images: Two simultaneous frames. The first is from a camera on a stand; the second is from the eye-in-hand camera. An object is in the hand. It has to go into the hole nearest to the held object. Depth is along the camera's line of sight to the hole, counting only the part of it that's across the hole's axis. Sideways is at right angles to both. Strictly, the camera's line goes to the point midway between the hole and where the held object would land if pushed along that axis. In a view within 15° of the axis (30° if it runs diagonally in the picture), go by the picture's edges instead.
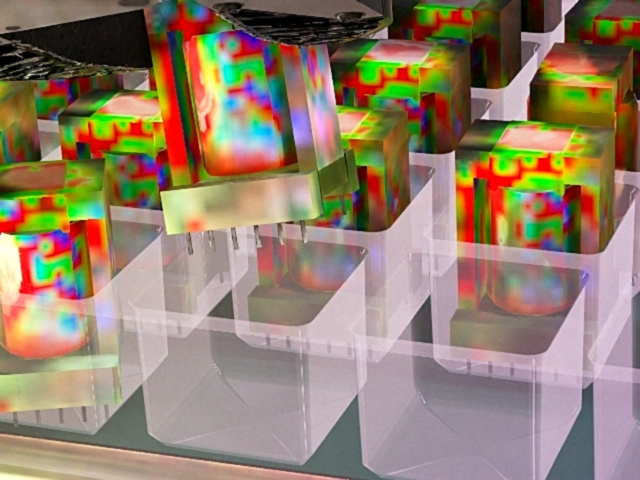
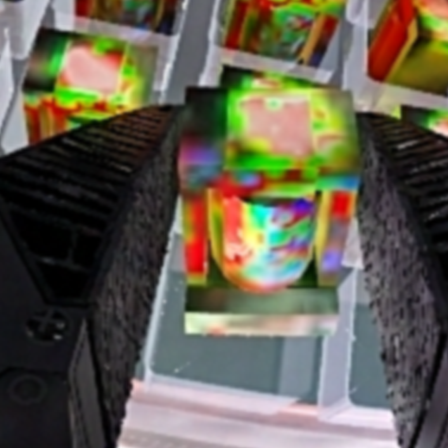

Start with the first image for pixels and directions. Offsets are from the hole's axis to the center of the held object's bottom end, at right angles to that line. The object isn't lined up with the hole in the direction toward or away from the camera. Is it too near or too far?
Too far

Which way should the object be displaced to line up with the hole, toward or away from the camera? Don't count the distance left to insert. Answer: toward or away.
toward

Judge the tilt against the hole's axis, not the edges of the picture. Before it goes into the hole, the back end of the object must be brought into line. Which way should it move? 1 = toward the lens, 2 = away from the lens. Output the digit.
1

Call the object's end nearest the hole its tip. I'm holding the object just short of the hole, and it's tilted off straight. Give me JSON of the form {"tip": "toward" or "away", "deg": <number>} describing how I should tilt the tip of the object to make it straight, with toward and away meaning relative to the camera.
{"tip": "away", "deg": 14.6}

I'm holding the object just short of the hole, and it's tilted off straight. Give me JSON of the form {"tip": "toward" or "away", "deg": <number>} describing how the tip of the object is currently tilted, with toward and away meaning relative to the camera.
{"tip": "toward", "deg": 14.6}

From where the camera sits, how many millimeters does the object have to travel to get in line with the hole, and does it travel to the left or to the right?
4.6 mm, to the left

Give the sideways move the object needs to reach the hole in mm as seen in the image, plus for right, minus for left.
-4.6 mm

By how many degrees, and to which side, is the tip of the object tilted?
5.4° to the right

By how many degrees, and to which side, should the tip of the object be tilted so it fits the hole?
5.4° to the left

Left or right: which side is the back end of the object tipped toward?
Left
